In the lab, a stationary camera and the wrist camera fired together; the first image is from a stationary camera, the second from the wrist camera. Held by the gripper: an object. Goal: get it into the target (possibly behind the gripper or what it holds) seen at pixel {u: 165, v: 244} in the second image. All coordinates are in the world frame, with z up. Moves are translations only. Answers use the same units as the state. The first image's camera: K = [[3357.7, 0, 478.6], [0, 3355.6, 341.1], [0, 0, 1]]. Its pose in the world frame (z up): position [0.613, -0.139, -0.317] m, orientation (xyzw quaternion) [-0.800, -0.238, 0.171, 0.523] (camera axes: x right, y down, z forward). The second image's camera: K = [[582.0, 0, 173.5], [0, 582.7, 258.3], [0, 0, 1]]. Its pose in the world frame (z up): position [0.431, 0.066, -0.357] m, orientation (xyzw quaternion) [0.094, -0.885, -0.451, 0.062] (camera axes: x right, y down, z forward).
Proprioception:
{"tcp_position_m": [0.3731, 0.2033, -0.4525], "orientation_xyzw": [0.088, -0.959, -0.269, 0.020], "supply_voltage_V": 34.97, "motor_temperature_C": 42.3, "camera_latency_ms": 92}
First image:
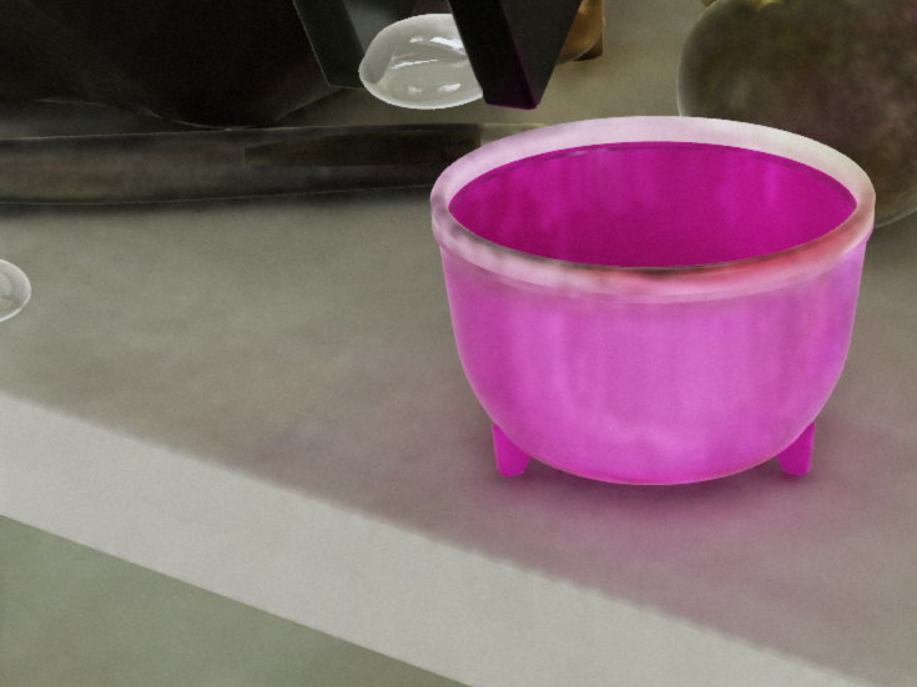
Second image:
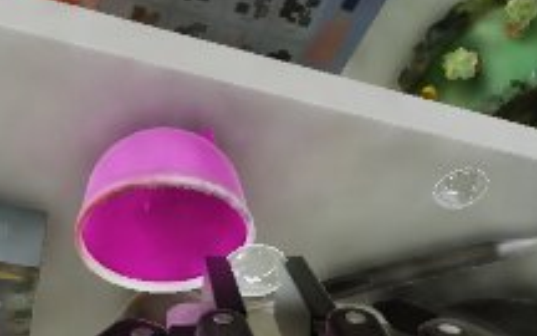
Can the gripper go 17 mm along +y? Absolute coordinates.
[0.3731, 0.2203, -0.4525]
